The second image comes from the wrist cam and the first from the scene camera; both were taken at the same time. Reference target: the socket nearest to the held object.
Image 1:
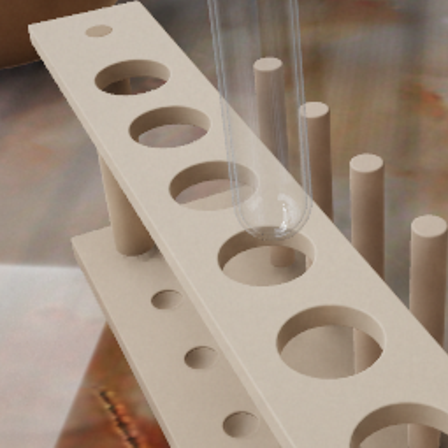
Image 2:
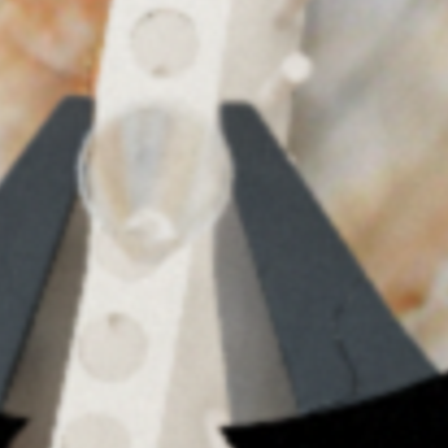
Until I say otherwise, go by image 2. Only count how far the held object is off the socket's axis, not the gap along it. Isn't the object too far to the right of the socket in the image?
Yes

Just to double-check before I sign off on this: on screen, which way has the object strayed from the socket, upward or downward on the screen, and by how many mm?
Upward, 2.8 mm

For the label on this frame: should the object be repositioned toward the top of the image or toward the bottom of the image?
Bottom

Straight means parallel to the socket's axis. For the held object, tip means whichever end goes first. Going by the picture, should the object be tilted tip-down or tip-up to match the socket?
tip-up

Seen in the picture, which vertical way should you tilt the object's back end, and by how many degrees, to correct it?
Down, 3°

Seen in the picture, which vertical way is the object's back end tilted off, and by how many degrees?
Up, 3°
